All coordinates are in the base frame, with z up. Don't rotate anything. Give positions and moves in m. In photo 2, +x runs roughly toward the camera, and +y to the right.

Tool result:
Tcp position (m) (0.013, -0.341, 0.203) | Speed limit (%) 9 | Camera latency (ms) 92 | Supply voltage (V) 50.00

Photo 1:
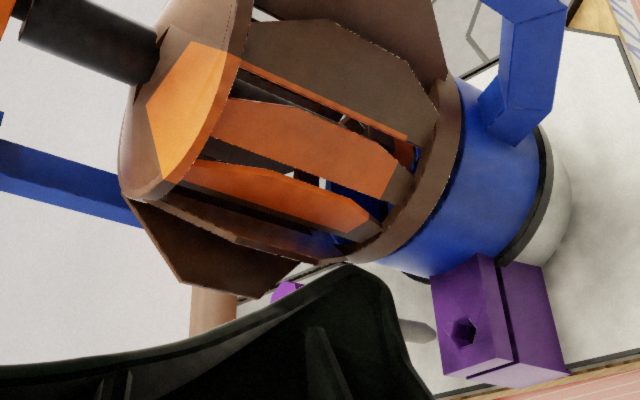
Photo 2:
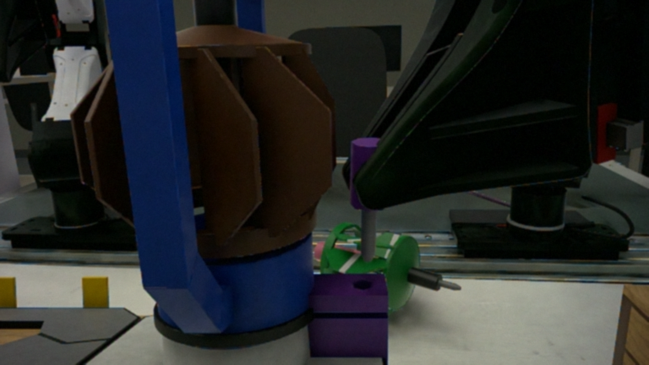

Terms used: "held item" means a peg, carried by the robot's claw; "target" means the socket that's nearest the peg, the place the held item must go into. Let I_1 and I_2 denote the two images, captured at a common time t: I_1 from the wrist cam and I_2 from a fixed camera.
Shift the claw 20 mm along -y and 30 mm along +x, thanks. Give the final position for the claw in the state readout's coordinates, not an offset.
(0.043, -0.361, 0.203)

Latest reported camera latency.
92 ms
